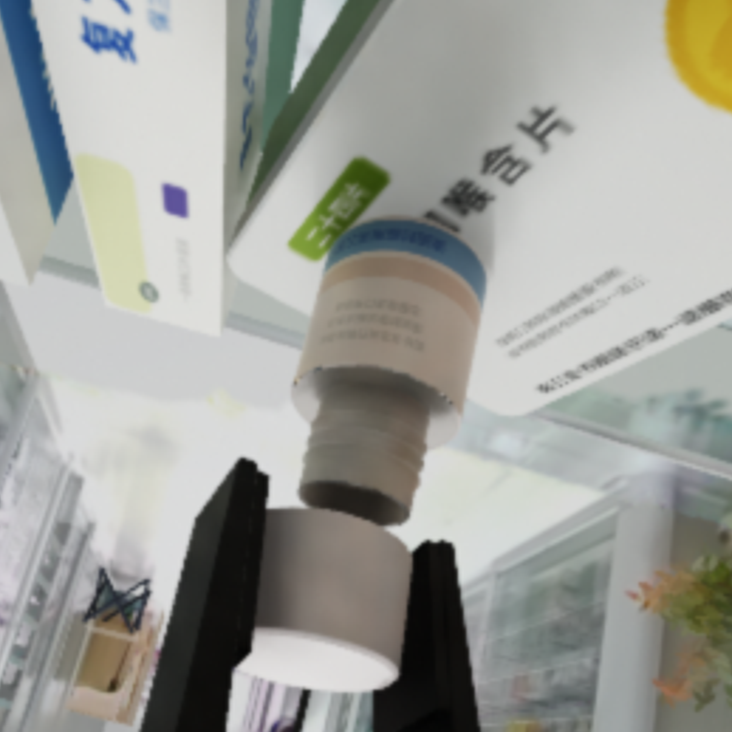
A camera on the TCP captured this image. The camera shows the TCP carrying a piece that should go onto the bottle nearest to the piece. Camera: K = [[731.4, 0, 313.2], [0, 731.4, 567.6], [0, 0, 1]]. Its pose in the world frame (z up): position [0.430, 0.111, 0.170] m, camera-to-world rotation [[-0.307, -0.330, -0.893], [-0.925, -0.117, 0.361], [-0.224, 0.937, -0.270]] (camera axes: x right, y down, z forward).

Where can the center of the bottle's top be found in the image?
(353, 505)

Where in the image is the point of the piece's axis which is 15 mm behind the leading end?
(310, 613)

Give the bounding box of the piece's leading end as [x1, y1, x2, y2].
[232, 505, 412, 585]

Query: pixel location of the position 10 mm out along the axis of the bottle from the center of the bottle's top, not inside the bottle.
(343, 546)

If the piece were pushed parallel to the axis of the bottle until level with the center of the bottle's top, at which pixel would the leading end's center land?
(333, 500)

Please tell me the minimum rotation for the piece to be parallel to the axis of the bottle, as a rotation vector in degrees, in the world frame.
[-6, -5, 0]

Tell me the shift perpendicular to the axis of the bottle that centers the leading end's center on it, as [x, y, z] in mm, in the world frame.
[-1.9, -4.3, 0.0]

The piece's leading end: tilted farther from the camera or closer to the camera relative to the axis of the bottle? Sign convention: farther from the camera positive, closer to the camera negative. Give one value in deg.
+7

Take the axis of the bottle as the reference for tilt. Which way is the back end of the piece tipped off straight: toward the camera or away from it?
The back end is tipped toward the camera.

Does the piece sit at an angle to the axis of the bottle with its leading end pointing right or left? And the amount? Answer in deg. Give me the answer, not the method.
3° left

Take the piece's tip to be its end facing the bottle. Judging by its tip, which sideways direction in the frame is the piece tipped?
Left

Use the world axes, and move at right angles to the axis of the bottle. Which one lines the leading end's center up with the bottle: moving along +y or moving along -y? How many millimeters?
4.3 mm -y

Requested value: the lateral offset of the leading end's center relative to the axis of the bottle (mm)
4.7
